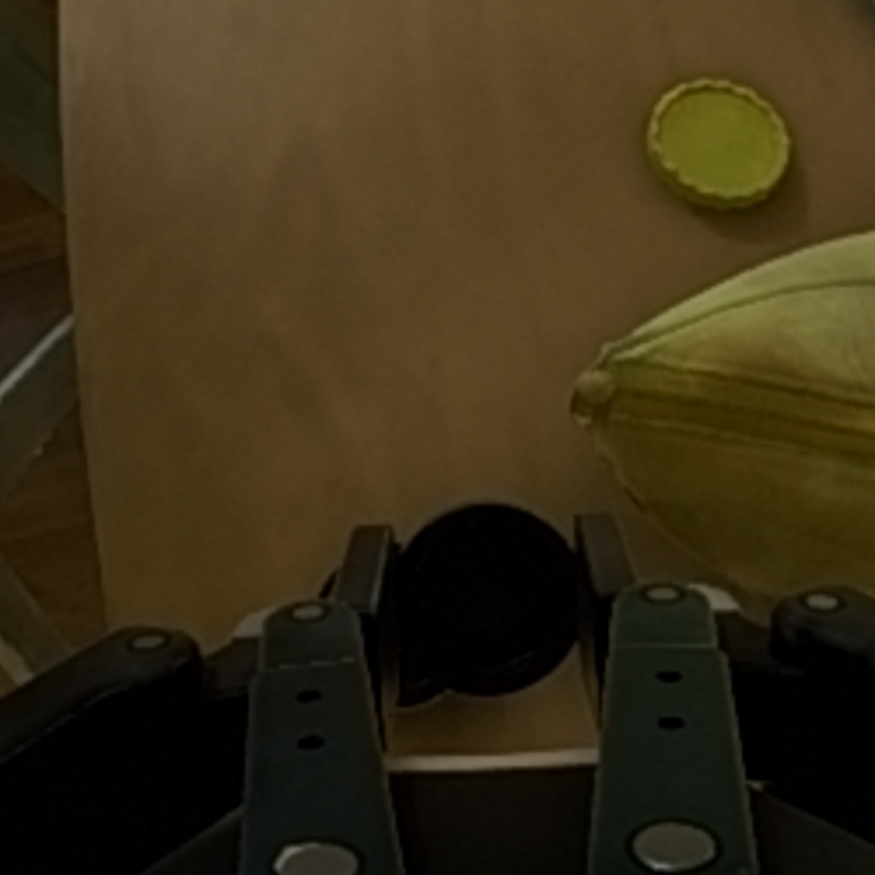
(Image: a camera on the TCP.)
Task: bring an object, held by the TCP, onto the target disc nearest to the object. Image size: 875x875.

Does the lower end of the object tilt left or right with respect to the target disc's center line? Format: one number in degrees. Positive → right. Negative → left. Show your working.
Lower end at (485, 592)
10 mm back along its center line: (488, 606)
If it were straight, that would be at (487, 583)
The difference has a component of 1.2 px right
At about 6.44 px/mm, that's 1.2 / 6.44 = 0.2 mm
Its rear end leans asin(0.2 / 10) = 1° that way, so its lower end points left
=> -1
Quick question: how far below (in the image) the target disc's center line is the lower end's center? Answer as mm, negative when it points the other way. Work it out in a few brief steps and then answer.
Lower end at (485, 592), target disc at (395, 624)
Gap along the axis ≈ 26.1 mm
Pushed straight on, it lands at (482, 612)
Its miss has a component of 13.5 px toward the top of the picture
Scale that way ≈ 5.28 px/mm
Offset = 13.5 / 5.28 = 2.6 mm
=> -2.6
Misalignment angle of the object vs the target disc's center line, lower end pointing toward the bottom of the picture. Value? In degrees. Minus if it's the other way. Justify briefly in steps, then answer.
Lower end at (485, 592)
10 mm back along its center line: (488, 606)
If it were straight, that would be at (487, 583)
The difference has a component of 22.4 px toward the bottom of the picture
At about 6.38 px/mm, that's 22.4 / 6.38 = 3.5 mm
Its rear end leans asin(3.5 / 10) = 20° that way, so its lower end points toward the top of the picture
=> -20
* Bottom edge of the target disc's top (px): (394, 709)
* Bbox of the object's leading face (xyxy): [390, 498, 580, 683]
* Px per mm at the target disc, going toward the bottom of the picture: 5.3
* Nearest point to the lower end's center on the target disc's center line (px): (386, 607)
